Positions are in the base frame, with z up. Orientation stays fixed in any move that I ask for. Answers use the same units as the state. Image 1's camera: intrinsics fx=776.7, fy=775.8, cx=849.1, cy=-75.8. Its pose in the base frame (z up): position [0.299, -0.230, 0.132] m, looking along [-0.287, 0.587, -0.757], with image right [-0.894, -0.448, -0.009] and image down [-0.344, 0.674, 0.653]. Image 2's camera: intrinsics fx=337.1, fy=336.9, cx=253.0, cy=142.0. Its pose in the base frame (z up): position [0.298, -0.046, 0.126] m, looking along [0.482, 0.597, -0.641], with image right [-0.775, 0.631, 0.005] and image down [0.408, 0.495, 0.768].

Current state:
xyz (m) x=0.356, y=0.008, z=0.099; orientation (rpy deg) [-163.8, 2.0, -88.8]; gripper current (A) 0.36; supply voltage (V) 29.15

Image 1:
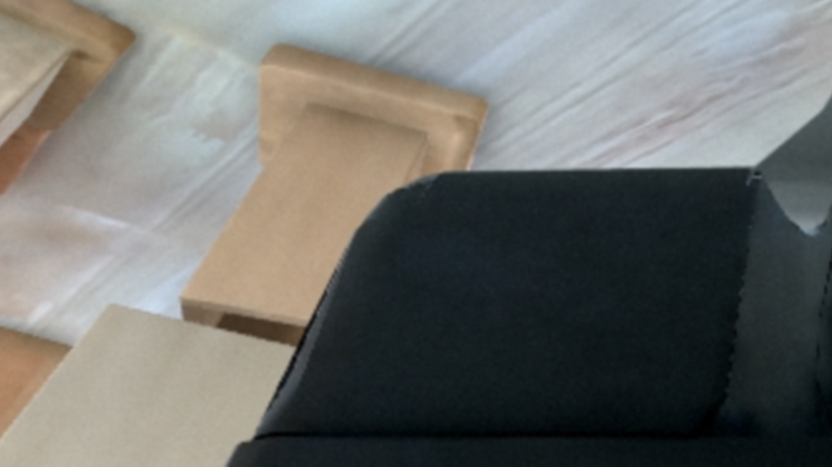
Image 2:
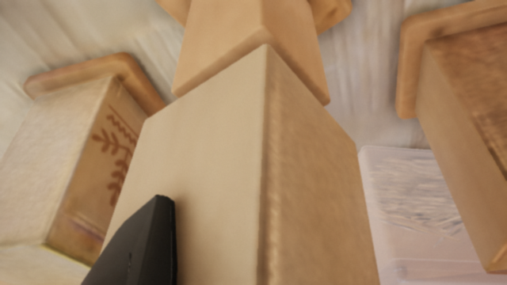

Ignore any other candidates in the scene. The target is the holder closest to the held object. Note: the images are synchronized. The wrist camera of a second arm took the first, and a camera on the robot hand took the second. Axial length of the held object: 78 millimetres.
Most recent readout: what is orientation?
[-163.8, 2.0, -88.8]
